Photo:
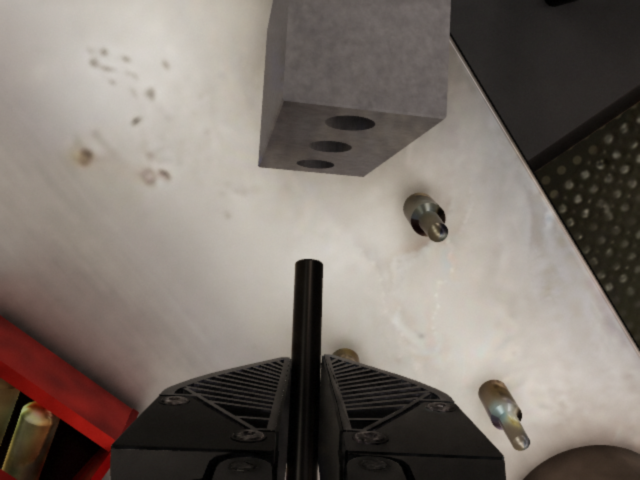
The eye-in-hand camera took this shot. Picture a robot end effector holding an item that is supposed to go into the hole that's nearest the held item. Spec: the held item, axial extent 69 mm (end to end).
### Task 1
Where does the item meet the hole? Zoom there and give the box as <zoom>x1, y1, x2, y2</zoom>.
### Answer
<zoom>160, 70, 520, 430</zoom>
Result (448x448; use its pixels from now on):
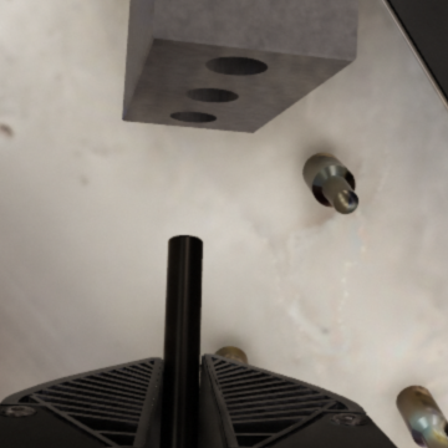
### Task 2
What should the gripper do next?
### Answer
Swing the item's tail end 13° further from the camera, pivoting on its leading end. Shift the item 4 mm to the right. Then push it straight in.
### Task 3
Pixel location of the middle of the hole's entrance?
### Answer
(211, 95)
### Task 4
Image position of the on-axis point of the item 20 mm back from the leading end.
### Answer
(182, 325)
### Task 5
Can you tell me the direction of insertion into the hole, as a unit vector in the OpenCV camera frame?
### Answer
[0.06, -0.99, 0.09]
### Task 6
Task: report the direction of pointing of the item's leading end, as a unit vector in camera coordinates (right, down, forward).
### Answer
[0.03, -0.95, 0.31]
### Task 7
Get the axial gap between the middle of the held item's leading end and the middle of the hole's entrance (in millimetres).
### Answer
34
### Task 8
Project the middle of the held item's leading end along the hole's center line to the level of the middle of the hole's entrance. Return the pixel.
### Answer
(194, 94)
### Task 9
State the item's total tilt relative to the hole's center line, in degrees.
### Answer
13
